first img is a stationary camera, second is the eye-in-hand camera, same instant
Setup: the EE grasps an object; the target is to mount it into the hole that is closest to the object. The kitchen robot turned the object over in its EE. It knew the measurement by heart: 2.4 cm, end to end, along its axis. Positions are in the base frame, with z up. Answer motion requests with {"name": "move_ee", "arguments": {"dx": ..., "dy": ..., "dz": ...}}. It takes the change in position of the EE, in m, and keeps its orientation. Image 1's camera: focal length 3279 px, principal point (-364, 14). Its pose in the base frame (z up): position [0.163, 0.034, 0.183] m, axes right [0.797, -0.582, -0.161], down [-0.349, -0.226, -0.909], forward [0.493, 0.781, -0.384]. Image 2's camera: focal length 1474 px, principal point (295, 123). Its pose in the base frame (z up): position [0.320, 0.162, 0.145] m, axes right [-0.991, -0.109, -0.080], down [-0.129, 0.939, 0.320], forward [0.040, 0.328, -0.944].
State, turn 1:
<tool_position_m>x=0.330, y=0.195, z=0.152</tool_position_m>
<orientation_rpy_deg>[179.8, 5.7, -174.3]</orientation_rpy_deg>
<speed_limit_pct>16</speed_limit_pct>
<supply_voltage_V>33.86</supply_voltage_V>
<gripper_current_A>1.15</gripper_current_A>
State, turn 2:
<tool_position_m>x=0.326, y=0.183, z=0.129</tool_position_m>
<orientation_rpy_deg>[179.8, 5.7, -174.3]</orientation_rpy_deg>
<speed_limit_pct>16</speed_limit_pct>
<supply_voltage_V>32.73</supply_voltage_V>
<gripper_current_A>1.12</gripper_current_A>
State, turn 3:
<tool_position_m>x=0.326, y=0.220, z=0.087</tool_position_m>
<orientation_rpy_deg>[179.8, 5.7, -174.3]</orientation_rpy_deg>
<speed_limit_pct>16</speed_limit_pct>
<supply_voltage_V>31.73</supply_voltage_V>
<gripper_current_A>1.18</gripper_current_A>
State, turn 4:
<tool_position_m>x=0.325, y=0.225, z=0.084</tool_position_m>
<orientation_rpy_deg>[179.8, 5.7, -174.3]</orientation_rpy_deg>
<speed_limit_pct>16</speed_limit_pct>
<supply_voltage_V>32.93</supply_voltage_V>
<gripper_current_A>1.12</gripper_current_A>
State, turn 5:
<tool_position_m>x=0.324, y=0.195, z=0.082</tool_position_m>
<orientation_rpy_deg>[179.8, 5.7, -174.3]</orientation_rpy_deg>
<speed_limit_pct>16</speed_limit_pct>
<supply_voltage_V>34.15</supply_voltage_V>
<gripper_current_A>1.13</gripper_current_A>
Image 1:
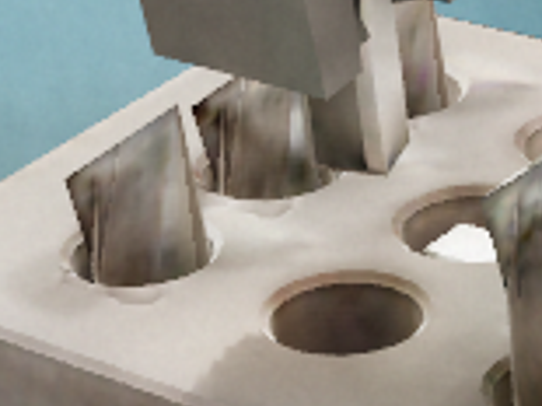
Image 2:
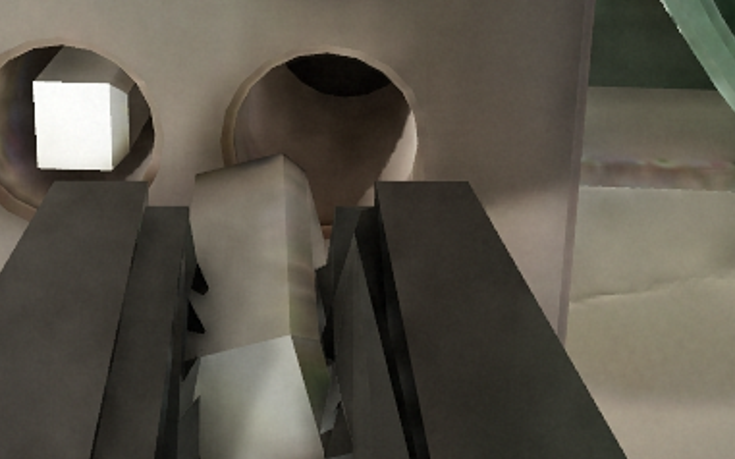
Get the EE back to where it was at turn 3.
{"name": "move_ee", "arguments": {"dx": 0.002, "dy": 0.025, "dz": 0.005}}
